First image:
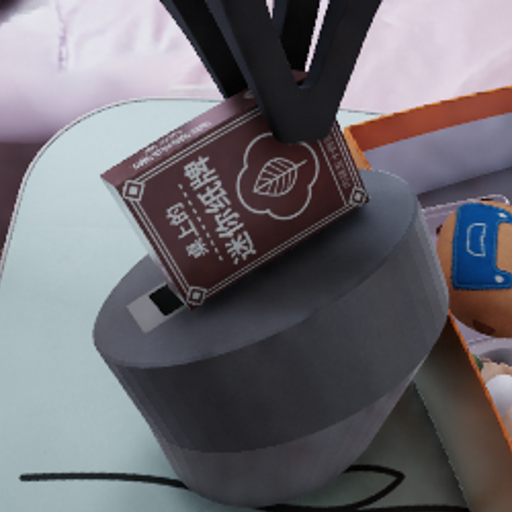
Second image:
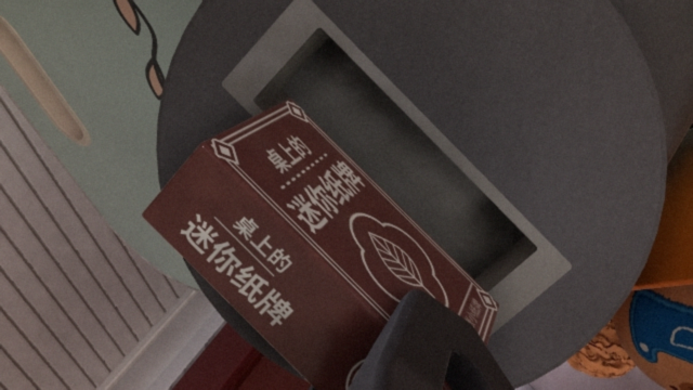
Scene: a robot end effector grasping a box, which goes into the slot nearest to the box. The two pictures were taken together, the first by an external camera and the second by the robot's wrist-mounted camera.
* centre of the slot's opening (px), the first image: (245, 250)
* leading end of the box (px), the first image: (269, 244)
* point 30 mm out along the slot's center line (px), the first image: (199, 166)
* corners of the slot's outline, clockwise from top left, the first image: (147, 295), (315, 195), (347, 207), (164, 316)
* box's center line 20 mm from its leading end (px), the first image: (240, 186)
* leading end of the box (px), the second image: (366, 229)
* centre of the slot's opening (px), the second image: (392, 173)
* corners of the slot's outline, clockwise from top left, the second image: (319, 26), (538, 248), (462, 313), (252, 100)
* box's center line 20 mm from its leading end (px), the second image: (337, 263)
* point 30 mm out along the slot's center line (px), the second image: (360, 209)
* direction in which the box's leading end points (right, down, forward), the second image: [0.30, -0.29, 0.91]
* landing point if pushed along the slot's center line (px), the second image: (369, 225)
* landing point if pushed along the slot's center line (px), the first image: (273, 252)

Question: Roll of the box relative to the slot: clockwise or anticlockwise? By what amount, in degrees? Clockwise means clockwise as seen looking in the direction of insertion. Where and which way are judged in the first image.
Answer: 1° anticlockwise

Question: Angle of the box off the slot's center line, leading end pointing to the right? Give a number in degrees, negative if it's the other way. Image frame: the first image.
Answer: -1

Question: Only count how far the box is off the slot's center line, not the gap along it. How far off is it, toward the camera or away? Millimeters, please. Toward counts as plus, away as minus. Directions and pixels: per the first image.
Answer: +10.7 mm

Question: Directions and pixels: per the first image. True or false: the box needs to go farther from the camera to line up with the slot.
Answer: True

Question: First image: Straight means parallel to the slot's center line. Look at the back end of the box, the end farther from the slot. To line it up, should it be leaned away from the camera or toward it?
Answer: Away

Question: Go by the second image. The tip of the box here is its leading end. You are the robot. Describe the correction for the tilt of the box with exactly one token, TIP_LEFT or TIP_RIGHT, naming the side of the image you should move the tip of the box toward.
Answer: TIP_LEFT

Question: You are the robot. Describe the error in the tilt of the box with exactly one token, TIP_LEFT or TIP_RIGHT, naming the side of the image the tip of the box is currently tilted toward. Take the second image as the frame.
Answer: TIP_RIGHT

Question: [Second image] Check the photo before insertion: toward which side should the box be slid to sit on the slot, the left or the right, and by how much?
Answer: The right, 5.0 mm

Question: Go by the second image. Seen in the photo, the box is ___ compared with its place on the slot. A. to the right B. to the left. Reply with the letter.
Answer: B
